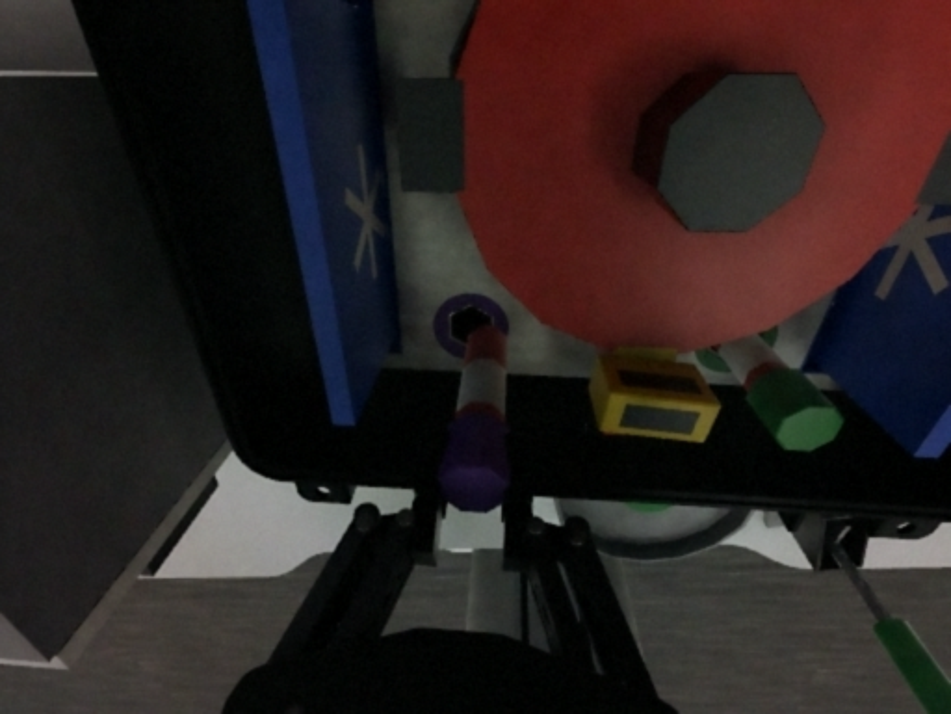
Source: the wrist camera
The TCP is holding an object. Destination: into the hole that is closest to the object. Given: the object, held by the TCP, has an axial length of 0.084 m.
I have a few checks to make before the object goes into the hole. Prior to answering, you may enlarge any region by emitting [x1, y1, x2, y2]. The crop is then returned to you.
[390, 220, 580, 410]
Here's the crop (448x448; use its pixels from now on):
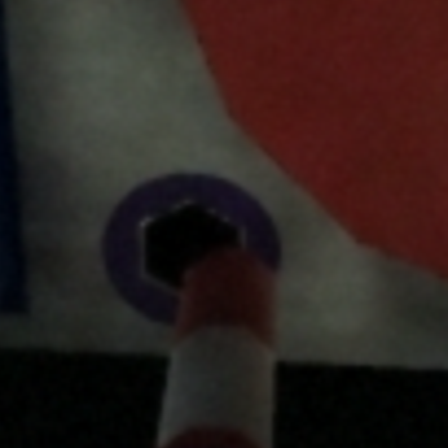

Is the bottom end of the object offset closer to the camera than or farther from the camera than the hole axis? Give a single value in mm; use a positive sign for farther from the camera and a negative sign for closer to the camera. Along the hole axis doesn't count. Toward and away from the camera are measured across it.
-2.5

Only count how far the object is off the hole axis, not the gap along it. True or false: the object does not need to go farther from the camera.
False

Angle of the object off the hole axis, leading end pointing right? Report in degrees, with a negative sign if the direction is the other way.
0
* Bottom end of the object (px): (232, 263)
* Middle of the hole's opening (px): (190, 254)
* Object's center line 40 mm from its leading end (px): (219, 400)
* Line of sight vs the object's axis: 31 degrees
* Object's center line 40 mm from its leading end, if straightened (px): (221, 392)
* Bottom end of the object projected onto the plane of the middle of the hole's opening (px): (234, 248)
